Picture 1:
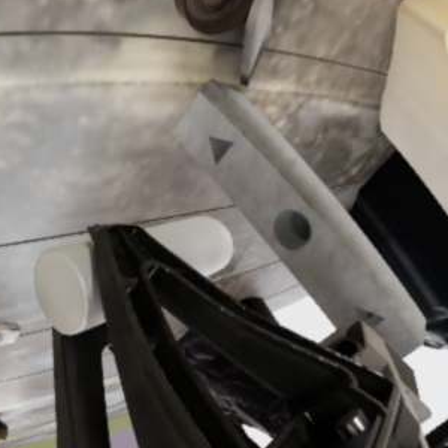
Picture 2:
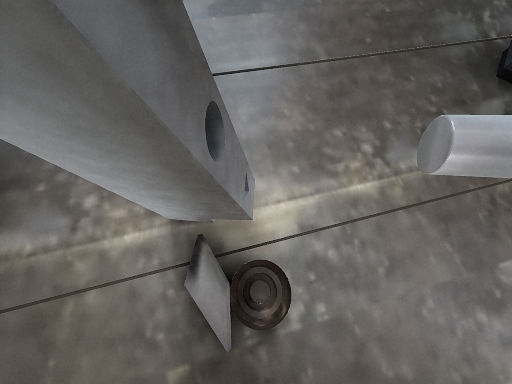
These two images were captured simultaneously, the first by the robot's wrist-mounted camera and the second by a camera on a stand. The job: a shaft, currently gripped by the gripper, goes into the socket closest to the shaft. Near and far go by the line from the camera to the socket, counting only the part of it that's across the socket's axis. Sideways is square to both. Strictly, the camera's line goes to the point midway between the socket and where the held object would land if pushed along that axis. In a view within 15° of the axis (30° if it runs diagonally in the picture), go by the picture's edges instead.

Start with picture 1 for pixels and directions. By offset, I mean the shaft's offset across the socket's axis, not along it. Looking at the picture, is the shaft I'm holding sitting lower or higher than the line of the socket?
higher

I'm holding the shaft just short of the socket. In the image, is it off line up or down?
up

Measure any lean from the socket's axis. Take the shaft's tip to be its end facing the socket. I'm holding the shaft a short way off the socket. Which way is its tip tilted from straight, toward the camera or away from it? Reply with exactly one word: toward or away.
away

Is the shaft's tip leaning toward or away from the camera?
It's leaning away from the camera.
